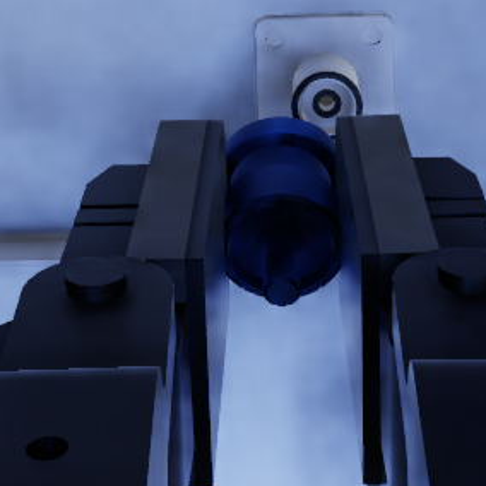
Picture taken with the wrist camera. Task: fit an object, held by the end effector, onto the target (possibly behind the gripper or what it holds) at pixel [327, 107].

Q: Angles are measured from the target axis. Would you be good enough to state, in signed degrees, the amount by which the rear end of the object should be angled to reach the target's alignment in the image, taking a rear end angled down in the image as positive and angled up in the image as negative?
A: -20°
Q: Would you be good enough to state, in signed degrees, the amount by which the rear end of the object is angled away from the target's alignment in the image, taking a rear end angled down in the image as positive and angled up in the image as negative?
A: +20°
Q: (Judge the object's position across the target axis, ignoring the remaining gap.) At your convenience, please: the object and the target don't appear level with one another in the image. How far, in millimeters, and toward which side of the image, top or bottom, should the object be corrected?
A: Toward the top, 6.2 mm
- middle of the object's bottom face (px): (280, 169)
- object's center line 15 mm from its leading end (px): (281, 248)
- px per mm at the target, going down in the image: 8.4
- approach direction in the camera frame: [0.04, -0.12, 0.99]
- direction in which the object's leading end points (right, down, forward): [0.02, -0.45, 0.89]
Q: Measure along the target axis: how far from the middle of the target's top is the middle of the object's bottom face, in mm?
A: Unclear when looking along the axis: probably 0 to 18 mm. A look from the side would help.
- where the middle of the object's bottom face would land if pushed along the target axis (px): (281, 158)
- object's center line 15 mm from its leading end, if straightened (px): (278, 202)
